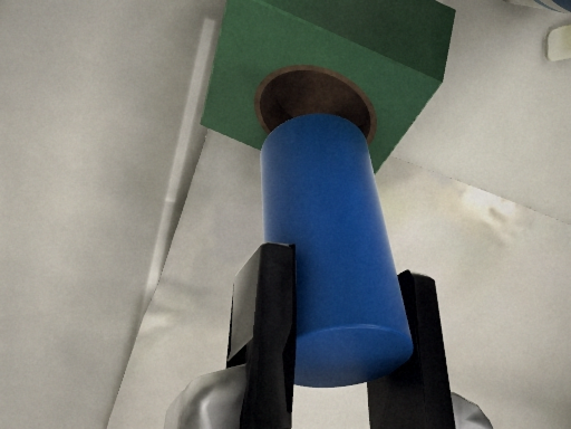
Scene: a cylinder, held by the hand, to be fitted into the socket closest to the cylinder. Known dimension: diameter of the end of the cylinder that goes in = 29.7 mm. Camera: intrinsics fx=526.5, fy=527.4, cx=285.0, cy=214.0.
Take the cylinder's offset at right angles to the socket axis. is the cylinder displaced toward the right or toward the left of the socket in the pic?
toward the right
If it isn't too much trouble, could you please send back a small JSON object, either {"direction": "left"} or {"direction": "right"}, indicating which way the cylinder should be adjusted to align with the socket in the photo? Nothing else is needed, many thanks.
{"direction": "left"}
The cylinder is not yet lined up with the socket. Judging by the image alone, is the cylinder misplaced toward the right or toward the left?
Toward the right
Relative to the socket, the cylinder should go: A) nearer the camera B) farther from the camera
B
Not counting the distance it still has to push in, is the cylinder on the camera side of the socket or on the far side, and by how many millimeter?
On the camera side, 0.8 mm.
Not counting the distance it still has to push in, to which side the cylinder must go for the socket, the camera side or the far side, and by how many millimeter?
To the far side, 0.8 mm.
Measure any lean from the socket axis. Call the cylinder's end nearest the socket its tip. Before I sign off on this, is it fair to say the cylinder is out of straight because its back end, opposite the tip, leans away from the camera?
No
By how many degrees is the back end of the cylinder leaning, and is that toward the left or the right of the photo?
19°, toward the right.
